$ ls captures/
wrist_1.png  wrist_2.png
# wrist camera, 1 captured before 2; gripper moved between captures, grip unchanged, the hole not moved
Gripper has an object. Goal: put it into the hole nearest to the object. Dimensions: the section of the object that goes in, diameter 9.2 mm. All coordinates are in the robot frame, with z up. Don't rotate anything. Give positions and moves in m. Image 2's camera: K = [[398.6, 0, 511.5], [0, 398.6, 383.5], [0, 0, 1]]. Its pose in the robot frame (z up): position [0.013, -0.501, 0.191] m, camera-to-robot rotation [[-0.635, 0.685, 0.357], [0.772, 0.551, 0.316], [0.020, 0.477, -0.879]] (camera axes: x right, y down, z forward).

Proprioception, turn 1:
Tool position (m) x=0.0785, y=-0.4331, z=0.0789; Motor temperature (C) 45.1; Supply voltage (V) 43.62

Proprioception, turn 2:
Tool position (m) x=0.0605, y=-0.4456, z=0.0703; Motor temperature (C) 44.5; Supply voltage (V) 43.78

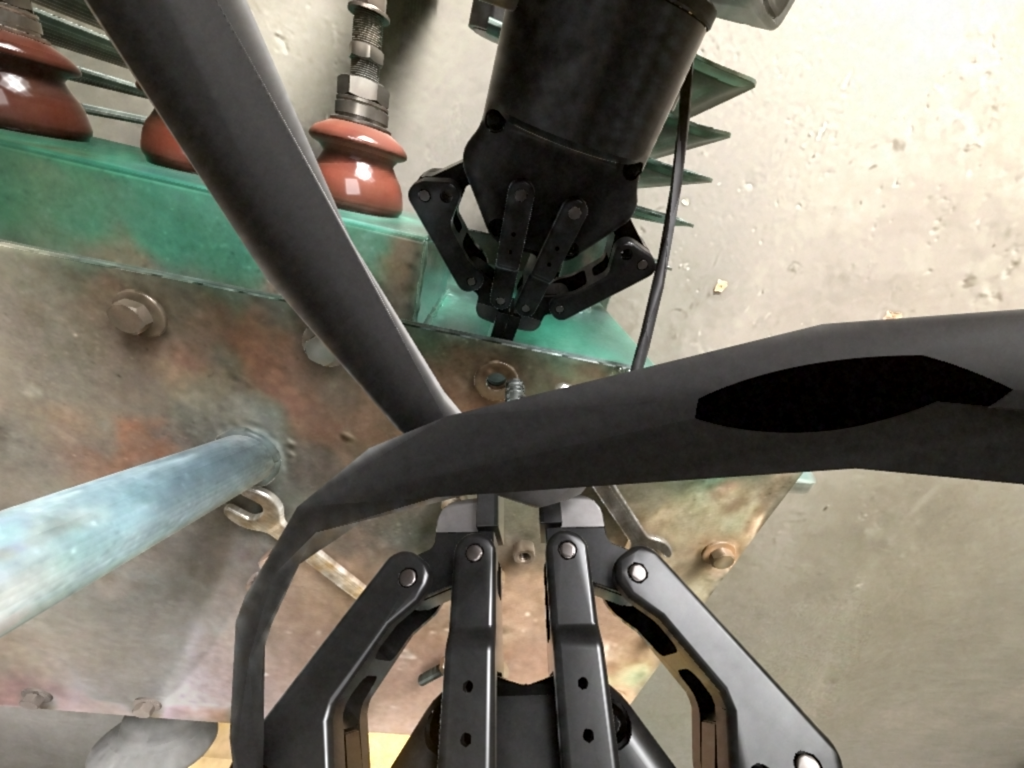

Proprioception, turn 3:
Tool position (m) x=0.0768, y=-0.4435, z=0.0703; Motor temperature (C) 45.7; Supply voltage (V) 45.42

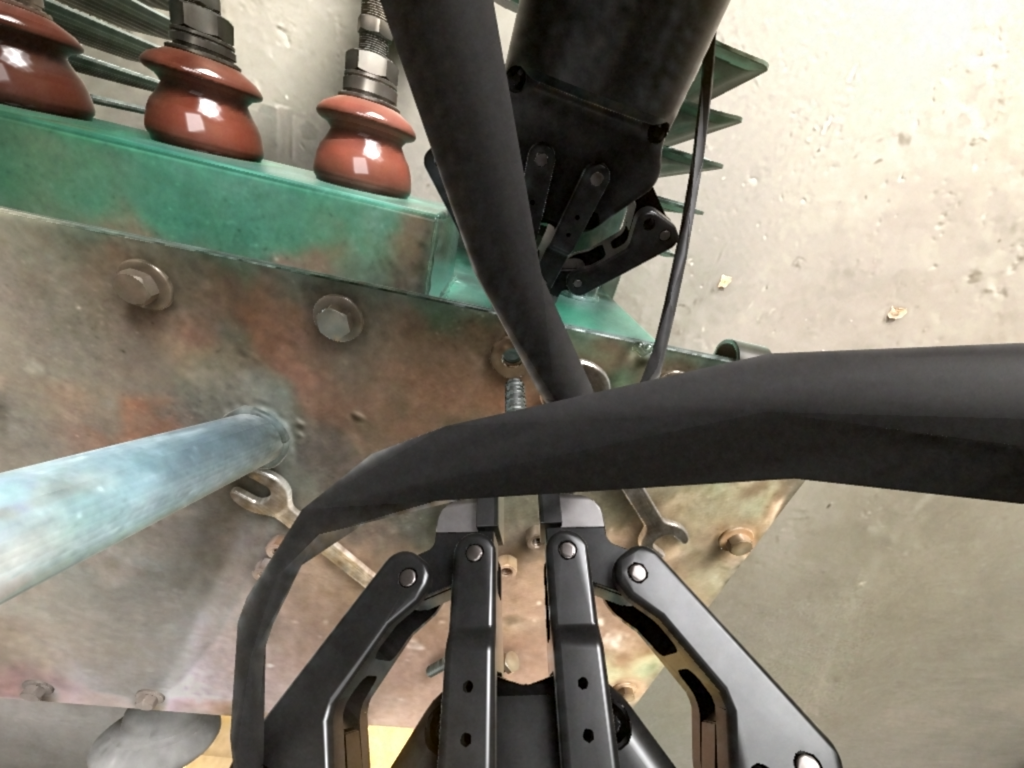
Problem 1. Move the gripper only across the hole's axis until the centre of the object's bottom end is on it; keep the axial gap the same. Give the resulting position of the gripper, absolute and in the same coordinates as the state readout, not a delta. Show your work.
Now at x=0.0768, y=-0.4435, z=0.0703
Move by x=-0.0010, y=-0.0013, z=0.0000
x: 0.0768 - 0.0010 = 0.0758
y: -0.4435 - 0.0013 = -0.4448
z: 0.0703 + 0.0000 = 0.0703
=> x=0.0758, y=-0.4448, z=0.0703

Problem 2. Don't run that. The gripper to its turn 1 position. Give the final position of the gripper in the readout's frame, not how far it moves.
x=0.0785, y=-0.4331, z=0.0789

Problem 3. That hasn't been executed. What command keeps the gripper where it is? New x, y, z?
x=0.0768, y=-0.4435, z=0.0703
